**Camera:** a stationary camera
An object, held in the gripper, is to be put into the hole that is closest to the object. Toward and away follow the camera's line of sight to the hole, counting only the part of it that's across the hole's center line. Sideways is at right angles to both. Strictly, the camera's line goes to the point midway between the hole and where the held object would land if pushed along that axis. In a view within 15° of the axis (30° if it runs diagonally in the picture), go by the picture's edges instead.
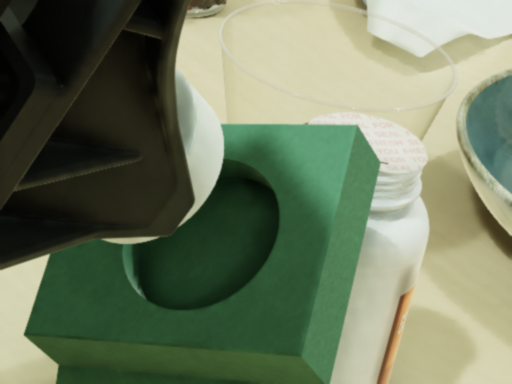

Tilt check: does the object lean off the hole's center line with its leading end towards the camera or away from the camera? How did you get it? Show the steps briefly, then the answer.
If it were straight, the object would be seen about 41° from end-on
It's seen about 38° from end-on
Its rear end leans 41 - 38 = 3° towards the camera, so its leading end points away from the camera
Answer: Away
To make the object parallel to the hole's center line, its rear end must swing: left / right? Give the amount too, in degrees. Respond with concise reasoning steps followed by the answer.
Leading end at (143,163)
10 mm back along its center line: (126,145)
If it were straight, that would be at (126,143)
The difference has a component of 1.8 px left
At about 4.06 px/mm, that's 1.8 / 4.06 = 0.4 mm
Its rear end leans asin(0.4 / 10) = 2° that way, so its leading end points right
Answer: Right, 2°
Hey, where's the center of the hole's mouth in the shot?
(199,232)
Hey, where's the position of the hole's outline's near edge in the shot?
(245,285)
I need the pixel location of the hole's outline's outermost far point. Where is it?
(157,183)
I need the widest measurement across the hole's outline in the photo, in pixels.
171 px
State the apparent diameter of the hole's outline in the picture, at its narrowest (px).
134 px
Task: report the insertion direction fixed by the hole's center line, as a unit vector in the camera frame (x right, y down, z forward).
[0.37, 0.49, 0.79]
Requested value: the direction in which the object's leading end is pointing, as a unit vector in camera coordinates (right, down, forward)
[0.37, 0.42, 0.83]
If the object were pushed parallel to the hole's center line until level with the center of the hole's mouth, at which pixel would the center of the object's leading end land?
(200,230)
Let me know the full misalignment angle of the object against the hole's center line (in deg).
4°
